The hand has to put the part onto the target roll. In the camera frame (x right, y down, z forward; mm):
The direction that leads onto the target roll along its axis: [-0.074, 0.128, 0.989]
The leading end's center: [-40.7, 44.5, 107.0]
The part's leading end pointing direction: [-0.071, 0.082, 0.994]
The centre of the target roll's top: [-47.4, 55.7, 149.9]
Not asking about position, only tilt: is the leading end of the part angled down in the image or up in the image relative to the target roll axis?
up
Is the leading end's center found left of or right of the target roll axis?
right
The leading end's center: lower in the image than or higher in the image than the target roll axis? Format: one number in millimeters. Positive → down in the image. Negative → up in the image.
-5.6
